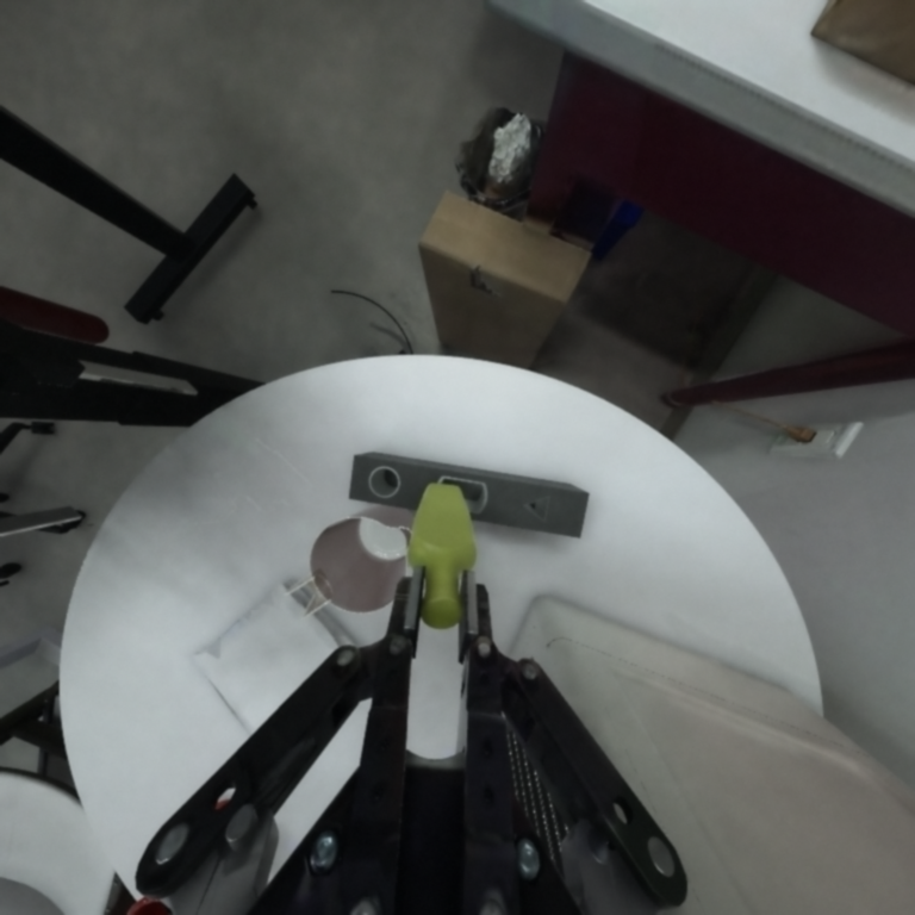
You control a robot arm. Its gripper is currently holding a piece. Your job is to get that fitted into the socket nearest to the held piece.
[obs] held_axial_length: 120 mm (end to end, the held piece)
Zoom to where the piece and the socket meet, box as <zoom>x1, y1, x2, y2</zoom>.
<zoom>310, 390, 550, 630</zoom>
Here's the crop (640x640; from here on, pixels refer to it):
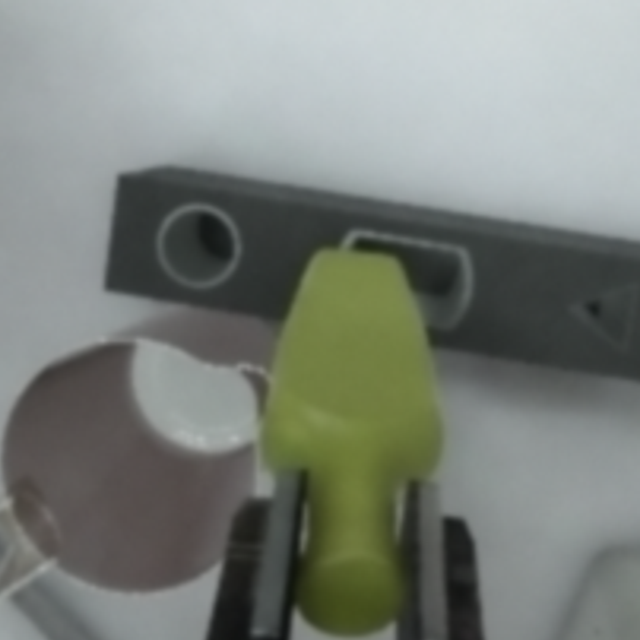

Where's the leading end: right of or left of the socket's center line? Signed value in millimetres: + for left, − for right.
+16

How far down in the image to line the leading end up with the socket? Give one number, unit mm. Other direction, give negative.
+1

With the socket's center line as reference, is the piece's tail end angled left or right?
Right

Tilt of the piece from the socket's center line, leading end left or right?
Left

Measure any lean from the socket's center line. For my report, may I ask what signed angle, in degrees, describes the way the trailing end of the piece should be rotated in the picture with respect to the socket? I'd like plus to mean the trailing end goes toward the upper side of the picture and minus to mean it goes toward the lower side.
+16°

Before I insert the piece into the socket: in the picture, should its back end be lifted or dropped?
Lifted

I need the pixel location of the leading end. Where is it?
(354, 281)

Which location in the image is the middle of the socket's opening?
(402, 280)

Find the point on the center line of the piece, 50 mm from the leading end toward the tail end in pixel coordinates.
(353, 371)

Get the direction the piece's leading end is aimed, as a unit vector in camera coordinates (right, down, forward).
[-0.04, -0.36, 0.93]

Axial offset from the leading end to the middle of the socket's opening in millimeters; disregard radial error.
Unclear when looking along the axis: about 0 to 25 mm. A side view would help.

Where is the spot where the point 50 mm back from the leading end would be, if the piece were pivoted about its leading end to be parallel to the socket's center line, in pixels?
(335, 322)

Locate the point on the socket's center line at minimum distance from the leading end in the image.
(401, 283)
